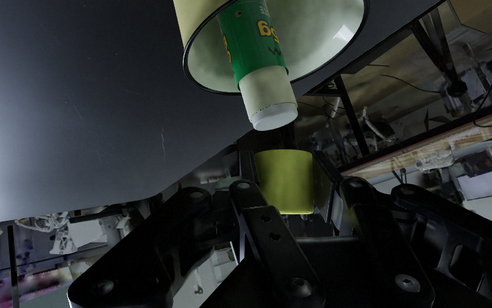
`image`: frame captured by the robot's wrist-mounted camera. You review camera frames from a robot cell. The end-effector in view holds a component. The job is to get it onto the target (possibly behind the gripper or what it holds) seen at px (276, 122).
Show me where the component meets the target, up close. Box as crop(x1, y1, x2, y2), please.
crop(160, 80, 350, 270)
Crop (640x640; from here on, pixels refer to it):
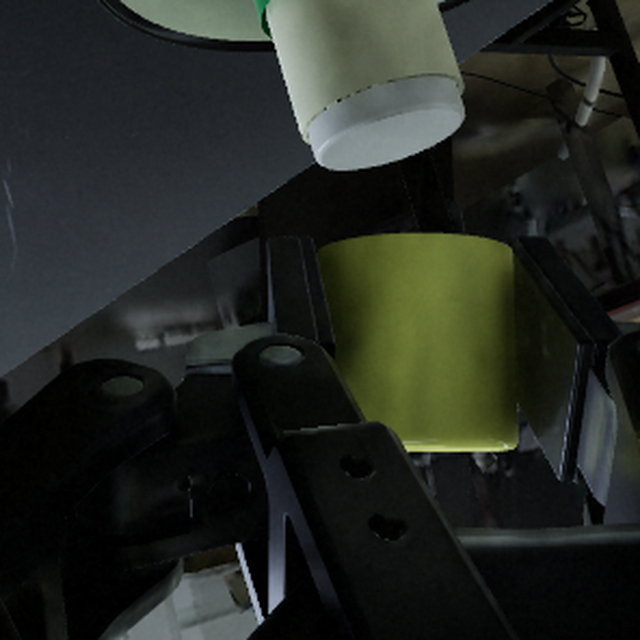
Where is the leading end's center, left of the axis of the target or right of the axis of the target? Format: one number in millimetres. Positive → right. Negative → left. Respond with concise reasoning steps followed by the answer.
Leading end at [413, 253], target at [391, 141]
Gap along the axis ≈ 18.6 mm
Pushed straight on, it lands at [379, 144]
Its miss has a component of 12.3 px left
Scale that way ≈ 6.34 px/mm
Offset = 12.3 / 6.34 = 1.9 mm
So: -1.9
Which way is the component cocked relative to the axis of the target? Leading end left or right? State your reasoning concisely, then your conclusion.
Leading end at [413, 253]
20 mm back along its center line: [415, 383]
If it were straight, that would be at [451, 378]
The difference has a component of 36.1 px left
At about 6.66 px/mm, that's 36.1 / 6.66 = 5.4 mm
Its tail end leans asin(5.4 / 20) = 16° that way, so its leading end points right
So: Right
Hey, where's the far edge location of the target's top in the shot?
[397, 162]
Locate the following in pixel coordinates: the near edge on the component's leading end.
[406, 232]
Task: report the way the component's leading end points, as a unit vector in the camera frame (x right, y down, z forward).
[0.01, -0.98, 0.21]
